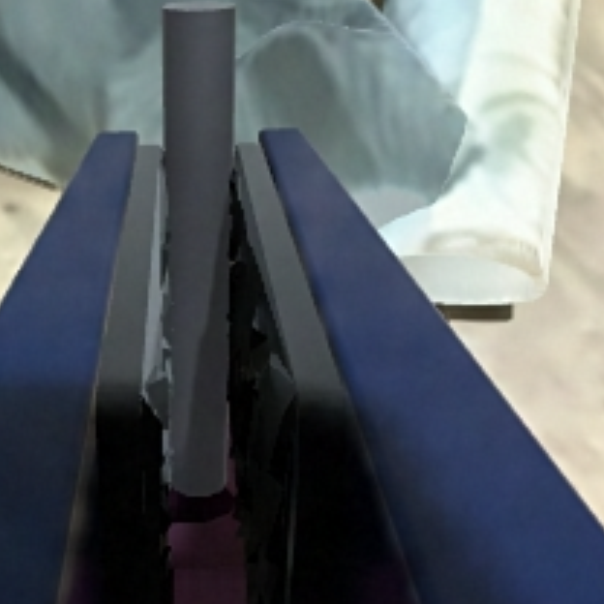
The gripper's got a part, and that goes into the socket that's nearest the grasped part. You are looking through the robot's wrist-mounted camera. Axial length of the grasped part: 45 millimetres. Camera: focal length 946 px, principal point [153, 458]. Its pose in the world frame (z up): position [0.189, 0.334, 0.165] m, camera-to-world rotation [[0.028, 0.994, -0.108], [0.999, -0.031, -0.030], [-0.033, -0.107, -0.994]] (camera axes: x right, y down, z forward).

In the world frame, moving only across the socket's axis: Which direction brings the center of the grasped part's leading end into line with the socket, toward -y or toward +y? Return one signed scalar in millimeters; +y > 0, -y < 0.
-0.9
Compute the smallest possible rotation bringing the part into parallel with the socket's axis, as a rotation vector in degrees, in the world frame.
[1, -7, 1]
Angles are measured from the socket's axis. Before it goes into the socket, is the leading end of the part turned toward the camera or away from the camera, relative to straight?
away
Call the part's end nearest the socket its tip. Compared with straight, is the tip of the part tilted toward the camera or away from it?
The tip is tilted 7° away from the camera.
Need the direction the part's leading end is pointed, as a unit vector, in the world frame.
[0.79, -0.02, -0.62]
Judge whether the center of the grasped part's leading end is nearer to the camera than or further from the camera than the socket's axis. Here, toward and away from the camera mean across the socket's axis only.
Further
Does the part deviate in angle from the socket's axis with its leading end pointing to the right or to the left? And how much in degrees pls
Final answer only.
1° left
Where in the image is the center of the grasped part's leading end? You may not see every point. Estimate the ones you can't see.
[198, 480]
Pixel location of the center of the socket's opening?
[190, 501]
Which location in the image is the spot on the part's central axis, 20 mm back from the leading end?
[198, 301]
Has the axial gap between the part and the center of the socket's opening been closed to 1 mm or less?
Yes
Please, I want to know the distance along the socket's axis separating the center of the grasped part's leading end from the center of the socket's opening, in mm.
0.7
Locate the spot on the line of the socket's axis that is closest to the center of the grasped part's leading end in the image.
[190, 495]
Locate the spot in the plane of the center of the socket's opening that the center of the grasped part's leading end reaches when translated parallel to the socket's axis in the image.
[198, 486]
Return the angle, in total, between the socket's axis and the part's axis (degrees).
7
